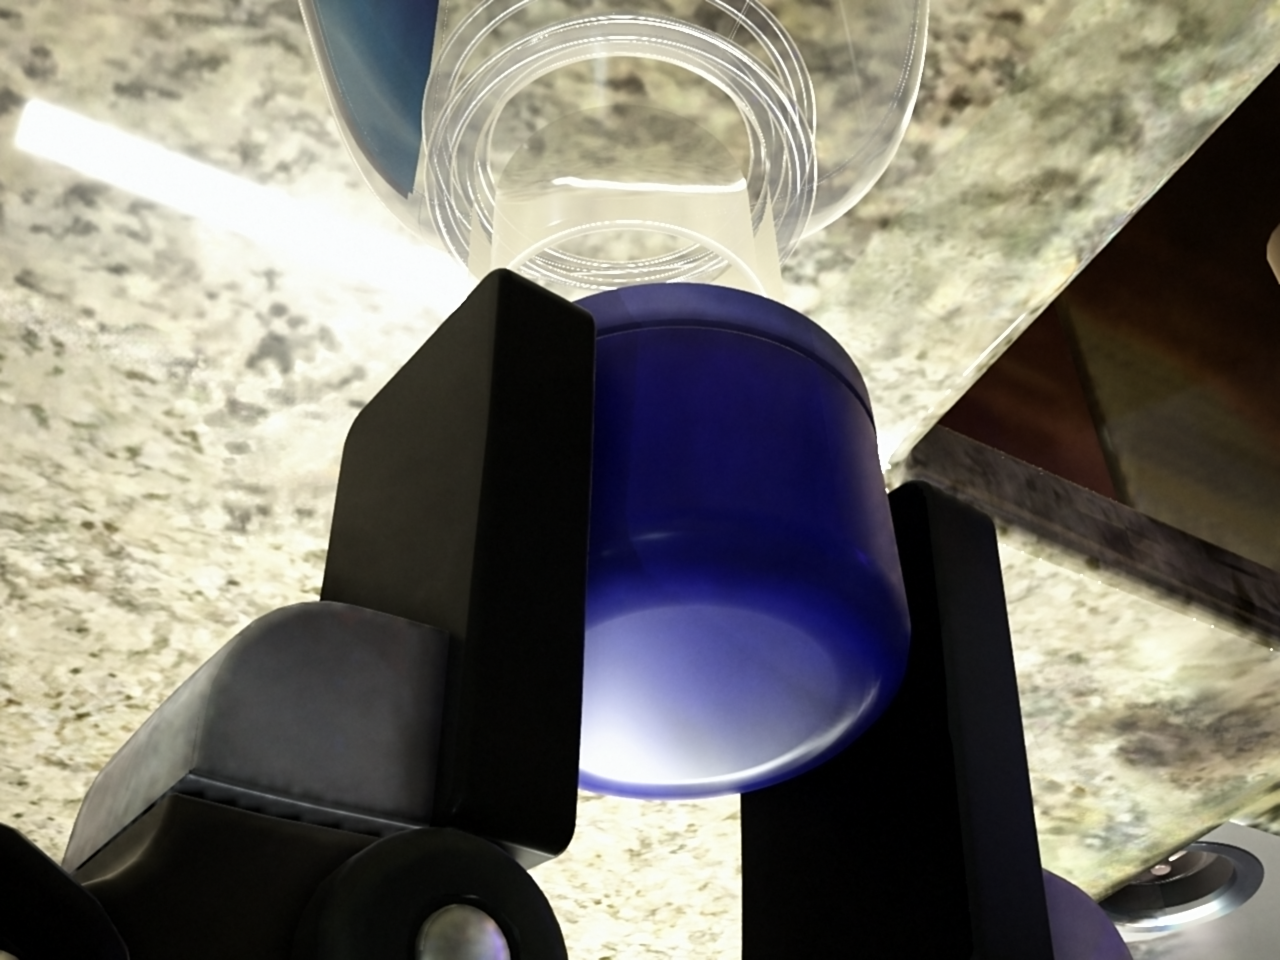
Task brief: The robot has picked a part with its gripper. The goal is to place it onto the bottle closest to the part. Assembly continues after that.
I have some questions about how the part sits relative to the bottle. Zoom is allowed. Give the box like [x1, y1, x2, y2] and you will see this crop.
[120, 0, 900, 780]
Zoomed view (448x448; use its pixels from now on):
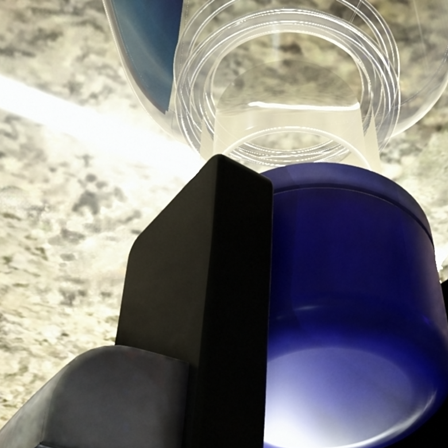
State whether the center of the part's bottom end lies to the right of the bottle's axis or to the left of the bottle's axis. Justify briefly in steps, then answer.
Leading end at (313, 251), bottle at (290, 195)
Gap along the axis ≈ 8.9 mm
Pushed straight on, it lands at (310, 205)
Its miss has a component of 20.0 px right
Scale that way ≈ 7.34 px/mm
Offset = 20.0 / 7.34 = 2.7 mm
=> Right
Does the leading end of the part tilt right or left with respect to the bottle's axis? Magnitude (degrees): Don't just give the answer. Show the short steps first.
Leading end at (313, 251)
20 mm back along its center line: (322, 377)
If it were straight, that would be at (319, 377)
The difference has a component of 2.8 px right
At about 8.75 px/mm, that's 2.8 / 8.75 = 0.3 mm
Its tail end leans asin(0.3 / 20) = 1° that way, so its leading end points left
=> Left, 1°
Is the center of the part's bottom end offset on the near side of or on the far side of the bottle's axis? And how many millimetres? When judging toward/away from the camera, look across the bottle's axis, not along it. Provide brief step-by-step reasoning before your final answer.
Leading end at (313, 251), bottle at (290, 195)
Gap along the axis ≈ 8.9 mm
Pushed straight on, it lands at (310, 205)
Its miss has a component of 10.5 px to the far side
Scale that way ≈ 5.45 px/mm
Offset = 10.5 / 5.45 = 1.9 mm
=> Far side, 1.9 mm
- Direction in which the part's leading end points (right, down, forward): [-0.04, -0.74, 0.68]
